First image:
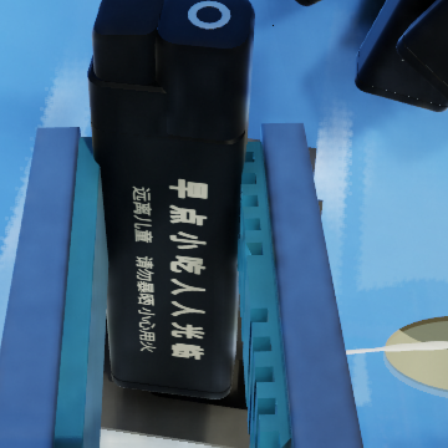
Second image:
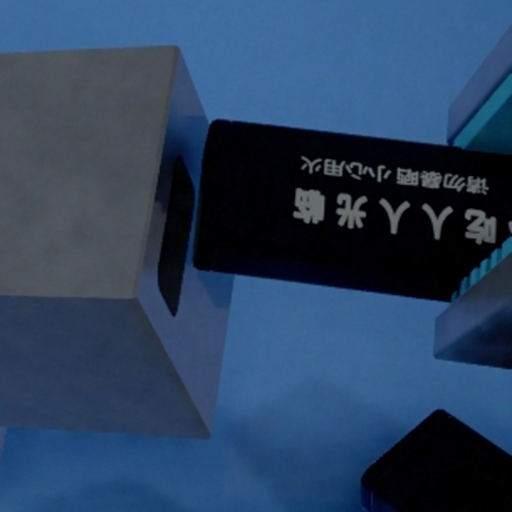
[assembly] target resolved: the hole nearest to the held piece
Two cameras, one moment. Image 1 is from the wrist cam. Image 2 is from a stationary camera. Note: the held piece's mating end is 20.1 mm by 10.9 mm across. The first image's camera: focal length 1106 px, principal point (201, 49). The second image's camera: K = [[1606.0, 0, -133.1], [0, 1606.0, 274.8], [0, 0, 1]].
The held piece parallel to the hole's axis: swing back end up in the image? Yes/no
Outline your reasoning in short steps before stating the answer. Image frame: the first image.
Leading end at (174, 367)
50 mm back along its center line: (171, 168)
If it were straight, that would be at (168, 279)
The difference has a component of 118.4 px up in the image
At about 7.16 px/mm, that's 118.4 / 7.16 = 16.5 mm
Its back end leans asin(16.5 / 50) = 19° that way, so its leading end points down in the image
Final answer: no
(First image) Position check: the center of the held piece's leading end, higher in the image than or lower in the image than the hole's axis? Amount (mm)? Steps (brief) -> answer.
Leading end at (174, 367), hole at (210, 368)
Gap along the axis ≈ 2.8 mm
Pushed straight in, it lands at (174, 370)
Its miss has a component of 2.9 px down in the image
Scale that way ≈ 5.96 px/mm
Offset = 2.9 / 5.96 = 0.5 mm
Final answer: lower, 0.5 mm
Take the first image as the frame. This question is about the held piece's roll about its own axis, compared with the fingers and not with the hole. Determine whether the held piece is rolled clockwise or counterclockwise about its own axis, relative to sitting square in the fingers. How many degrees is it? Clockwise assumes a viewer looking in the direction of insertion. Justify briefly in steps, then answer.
Across its leading end, its midline runs from (115, 359) to (233, 374)
Square in the fingers, that would run from (114, 368) to (233, 366)
So it's rolled about 9° clockwise
Final answer: clockwise, 9°
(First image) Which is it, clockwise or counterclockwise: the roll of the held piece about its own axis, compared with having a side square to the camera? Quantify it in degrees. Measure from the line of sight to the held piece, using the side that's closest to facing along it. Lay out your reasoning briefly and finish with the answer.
Across its leading end, its midline runs from (115, 359) to (233, 374)
Square to the camera, that would run from (114, 368) to (233, 366)
So it's rolled about 9° clockwise
Final answer: clockwise, 9°
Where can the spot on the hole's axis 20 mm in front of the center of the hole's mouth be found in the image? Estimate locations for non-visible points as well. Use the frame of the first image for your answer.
(212, 339)
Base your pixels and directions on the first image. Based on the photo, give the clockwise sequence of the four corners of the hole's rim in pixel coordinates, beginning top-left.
(155, 324), (275, 342), (267, 413), (143, 394)
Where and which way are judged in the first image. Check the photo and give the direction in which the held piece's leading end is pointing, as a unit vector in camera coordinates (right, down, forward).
[-0.01, 0.74, 0.67]
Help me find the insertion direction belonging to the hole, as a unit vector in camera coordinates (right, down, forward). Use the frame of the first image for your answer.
[-0.01, 0.48, 0.88]
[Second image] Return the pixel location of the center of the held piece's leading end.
(200, 193)
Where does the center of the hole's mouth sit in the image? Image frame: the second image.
(176, 235)
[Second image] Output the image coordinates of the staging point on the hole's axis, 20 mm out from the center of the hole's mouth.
(325, 236)
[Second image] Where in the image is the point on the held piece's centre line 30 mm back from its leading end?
(424, 220)
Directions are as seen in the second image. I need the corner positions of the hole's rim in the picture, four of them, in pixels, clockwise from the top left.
(177, 147), (196, 192), (175, 323), (155, 283)
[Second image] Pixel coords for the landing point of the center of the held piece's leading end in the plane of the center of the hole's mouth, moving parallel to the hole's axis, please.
(180, 193)
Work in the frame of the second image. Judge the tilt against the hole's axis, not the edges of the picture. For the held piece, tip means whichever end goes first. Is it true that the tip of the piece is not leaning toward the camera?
No
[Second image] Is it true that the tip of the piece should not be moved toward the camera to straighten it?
Yes
